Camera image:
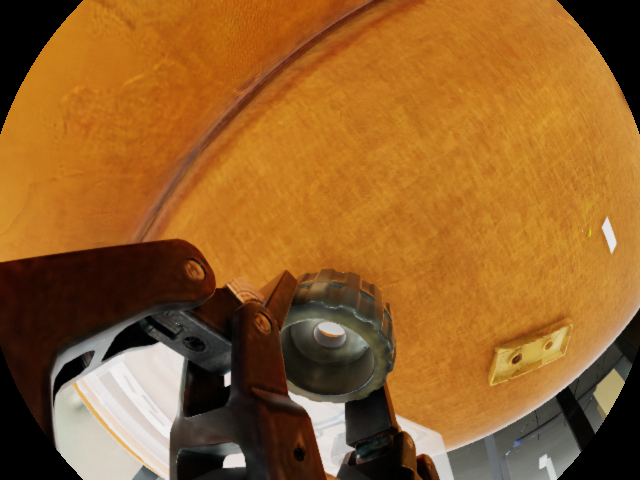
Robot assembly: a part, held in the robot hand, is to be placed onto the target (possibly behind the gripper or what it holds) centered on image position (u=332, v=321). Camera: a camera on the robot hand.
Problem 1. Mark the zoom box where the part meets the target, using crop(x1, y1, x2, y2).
crop(250, 220, 440, 410)
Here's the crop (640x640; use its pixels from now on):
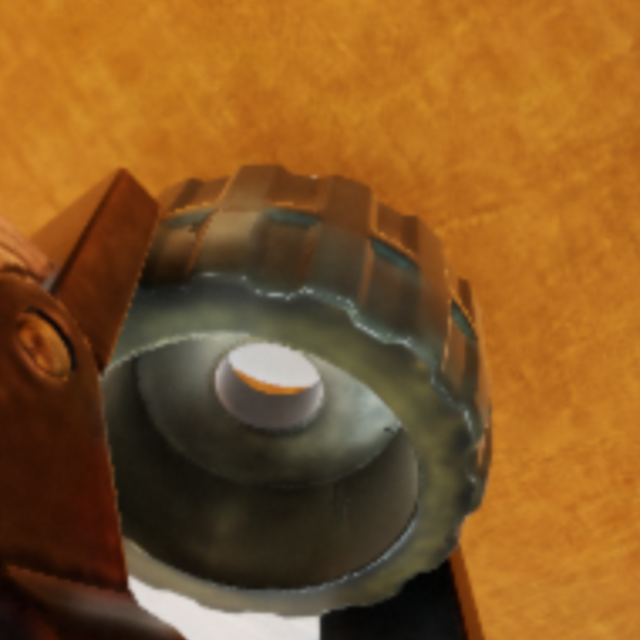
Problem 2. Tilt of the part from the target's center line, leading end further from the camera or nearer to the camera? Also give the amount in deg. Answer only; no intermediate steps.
Further, 3 degrees
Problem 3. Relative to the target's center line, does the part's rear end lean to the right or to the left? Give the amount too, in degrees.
Right, 1 degree
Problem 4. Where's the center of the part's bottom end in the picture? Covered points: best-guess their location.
[278, 351]
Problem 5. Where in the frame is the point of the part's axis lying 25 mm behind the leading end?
[248, 457]
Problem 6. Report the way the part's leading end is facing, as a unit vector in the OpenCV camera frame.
[0.19, -0.21, 0.96]
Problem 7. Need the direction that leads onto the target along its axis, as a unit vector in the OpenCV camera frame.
[0.22, -0.26, 0.94]
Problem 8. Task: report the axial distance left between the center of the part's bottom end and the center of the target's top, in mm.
2.3 mm
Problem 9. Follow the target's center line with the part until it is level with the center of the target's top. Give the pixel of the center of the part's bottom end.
[280, 342]
